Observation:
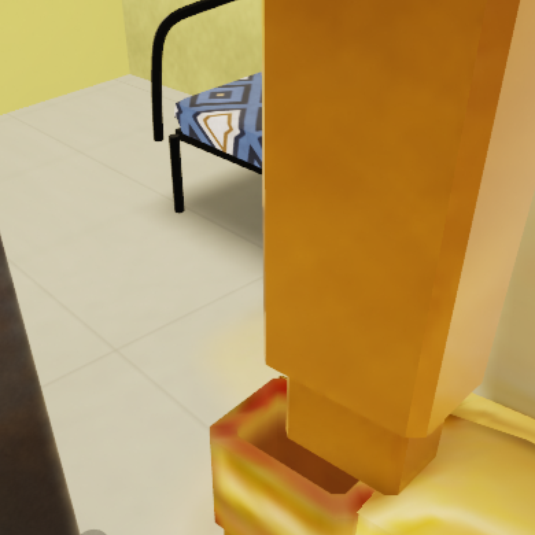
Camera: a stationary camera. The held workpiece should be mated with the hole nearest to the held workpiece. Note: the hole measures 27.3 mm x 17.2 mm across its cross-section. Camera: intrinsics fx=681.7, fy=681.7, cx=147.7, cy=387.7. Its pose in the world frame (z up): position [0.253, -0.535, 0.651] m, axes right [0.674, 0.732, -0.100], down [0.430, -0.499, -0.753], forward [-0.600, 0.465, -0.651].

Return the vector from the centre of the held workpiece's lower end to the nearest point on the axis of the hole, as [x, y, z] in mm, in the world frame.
[-7.9, -5.3, 0.0]
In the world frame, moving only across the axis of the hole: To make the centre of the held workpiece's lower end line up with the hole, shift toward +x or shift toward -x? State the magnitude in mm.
7.9 mm -x
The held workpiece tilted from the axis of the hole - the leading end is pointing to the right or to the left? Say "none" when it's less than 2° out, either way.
none
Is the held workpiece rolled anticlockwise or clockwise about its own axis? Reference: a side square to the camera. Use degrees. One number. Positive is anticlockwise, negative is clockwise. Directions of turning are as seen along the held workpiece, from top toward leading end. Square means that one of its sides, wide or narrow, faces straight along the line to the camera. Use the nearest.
-30
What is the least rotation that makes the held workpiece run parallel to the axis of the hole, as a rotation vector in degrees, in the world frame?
[-1, 0, 0]
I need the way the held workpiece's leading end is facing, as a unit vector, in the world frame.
[0.01, 0.02, -1.00]
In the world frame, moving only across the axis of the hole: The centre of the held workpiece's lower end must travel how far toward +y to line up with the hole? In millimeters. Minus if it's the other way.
-5.3
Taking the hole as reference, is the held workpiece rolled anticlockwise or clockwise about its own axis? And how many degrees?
0°
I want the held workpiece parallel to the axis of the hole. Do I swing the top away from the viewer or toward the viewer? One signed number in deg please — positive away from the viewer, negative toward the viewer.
1
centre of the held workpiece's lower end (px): [358, 442]
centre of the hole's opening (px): [309, 441]
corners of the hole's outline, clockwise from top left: [230, 432], [283, 391], [392, 450], [340, 500]
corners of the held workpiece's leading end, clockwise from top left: [280, 433], [328, 393], [440, 452], [393, 500]
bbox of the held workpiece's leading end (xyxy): [280, 393, 440, 500]
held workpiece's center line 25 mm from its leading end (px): [370, 343]
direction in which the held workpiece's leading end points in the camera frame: [0.12, 0.75, 0.66]
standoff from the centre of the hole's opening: 1.0 mm
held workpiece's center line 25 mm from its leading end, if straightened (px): [372, 342]
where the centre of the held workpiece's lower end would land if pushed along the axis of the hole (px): [357, 445]
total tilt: 1°
